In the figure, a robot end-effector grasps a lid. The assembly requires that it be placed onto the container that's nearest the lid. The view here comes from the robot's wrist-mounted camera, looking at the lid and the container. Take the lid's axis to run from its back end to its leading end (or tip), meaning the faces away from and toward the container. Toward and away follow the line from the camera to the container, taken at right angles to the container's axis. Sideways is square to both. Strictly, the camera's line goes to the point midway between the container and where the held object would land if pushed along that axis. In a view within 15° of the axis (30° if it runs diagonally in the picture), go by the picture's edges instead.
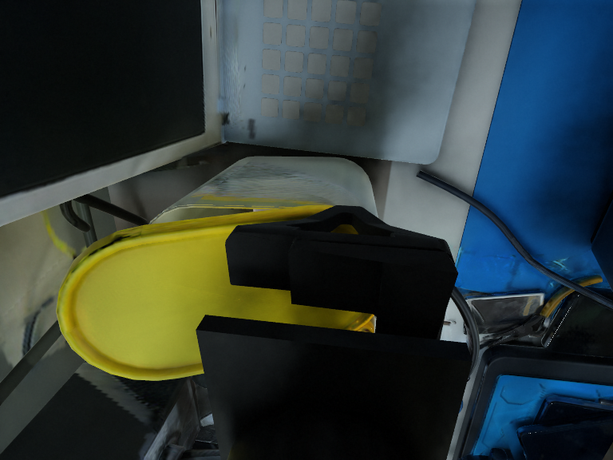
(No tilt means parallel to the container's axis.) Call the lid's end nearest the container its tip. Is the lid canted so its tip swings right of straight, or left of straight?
Left
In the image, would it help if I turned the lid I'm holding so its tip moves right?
Yes
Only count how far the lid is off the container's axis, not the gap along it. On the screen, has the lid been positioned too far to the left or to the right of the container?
It has been positioned too far to the left.
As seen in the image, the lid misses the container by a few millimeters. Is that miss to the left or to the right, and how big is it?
To the left, 4.7 mm
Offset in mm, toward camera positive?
8.1 mm
